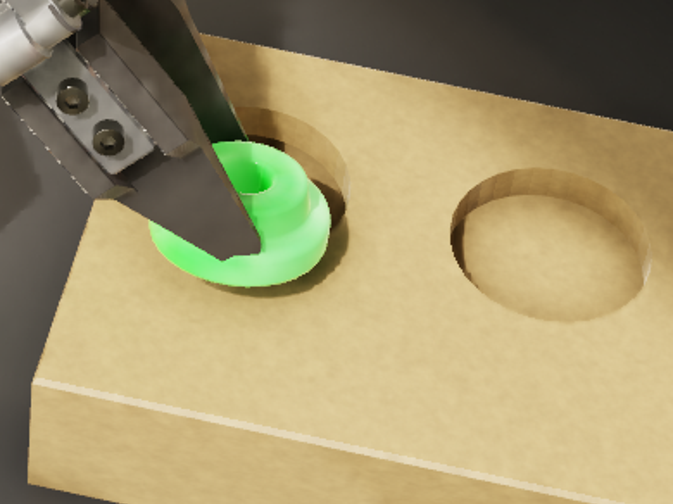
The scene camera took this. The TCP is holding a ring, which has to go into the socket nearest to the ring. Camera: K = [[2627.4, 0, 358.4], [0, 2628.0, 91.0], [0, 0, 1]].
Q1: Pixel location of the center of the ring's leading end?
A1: (237, 233)
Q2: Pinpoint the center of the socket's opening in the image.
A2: (250, 179)
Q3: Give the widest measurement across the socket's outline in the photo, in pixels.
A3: 204
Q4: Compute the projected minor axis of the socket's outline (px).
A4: 149
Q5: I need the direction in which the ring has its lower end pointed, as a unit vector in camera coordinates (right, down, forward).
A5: [-0.14, 0.83, 0.54]
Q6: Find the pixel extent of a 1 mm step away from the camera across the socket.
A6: 3.9
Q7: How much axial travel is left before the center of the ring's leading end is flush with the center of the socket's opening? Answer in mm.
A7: 5.4 mm
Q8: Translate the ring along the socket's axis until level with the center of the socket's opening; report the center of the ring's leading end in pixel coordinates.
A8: (235, 252)
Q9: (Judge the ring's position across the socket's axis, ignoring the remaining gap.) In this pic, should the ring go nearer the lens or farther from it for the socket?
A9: Farther
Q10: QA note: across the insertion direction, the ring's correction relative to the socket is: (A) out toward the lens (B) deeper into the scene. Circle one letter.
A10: B
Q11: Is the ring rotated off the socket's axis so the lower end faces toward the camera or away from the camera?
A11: toward
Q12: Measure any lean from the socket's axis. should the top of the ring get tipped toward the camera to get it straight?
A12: yes
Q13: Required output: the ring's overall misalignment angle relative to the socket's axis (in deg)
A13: 12
